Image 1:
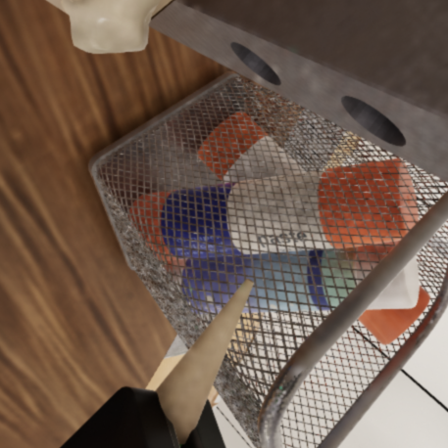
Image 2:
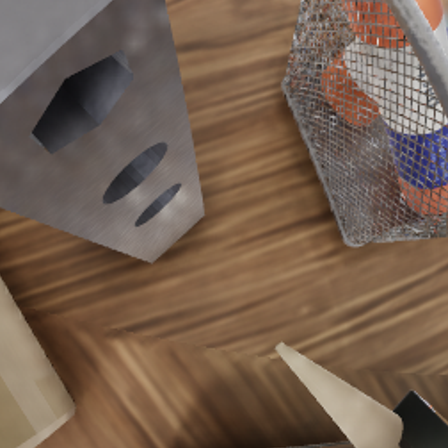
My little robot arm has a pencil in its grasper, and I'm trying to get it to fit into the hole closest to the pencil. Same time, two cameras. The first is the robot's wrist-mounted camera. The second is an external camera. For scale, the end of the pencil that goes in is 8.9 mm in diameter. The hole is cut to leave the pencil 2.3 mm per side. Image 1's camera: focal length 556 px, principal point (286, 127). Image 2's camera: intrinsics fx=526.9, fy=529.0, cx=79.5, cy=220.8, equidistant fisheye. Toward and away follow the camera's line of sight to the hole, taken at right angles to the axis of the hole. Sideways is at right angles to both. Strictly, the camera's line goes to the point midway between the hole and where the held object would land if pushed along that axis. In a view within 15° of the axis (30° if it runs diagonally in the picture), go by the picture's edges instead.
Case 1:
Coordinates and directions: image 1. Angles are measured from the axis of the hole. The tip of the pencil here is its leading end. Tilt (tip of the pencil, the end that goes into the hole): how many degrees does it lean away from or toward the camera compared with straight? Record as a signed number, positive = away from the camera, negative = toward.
-5°
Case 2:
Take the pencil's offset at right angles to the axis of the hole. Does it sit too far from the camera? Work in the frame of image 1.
No.
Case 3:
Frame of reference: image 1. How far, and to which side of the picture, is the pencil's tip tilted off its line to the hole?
7° to the left
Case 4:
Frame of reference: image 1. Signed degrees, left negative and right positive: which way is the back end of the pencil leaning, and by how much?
+7°
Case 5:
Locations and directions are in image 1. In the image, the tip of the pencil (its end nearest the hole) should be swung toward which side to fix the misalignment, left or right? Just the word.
right
